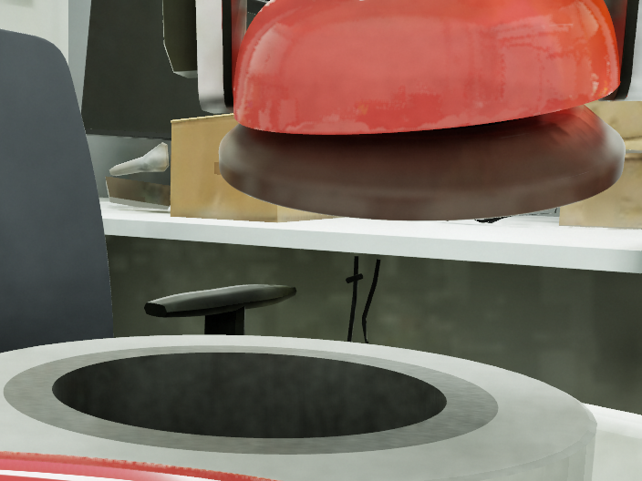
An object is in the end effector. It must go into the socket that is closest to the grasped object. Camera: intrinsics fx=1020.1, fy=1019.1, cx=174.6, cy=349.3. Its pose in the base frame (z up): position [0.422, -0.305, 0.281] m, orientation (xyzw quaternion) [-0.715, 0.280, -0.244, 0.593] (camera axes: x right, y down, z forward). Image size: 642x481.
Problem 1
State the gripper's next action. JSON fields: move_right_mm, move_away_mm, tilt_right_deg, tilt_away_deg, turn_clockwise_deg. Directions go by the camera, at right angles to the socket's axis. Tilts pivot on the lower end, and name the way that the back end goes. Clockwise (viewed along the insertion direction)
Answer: {"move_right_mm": -29.2, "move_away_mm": -5.0, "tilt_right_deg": 2, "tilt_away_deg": 15, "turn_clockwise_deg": 0}
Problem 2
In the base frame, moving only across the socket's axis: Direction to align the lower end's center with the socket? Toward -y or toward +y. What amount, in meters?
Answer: 0.0201 m +y
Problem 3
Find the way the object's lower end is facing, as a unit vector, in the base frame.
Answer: [0.22, 0.13, -0.97]
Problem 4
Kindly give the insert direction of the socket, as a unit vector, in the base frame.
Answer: [0.00, 0.00, -1.00]
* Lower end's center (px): [412, 162]
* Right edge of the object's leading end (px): [617, 159]
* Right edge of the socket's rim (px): [445, 397]
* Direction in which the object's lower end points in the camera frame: [0.05, 0.91, 0.42]
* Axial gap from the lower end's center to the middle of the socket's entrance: 0.0434 m
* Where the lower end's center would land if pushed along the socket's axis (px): [399, 389]
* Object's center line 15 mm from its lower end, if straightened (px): [417, 79]
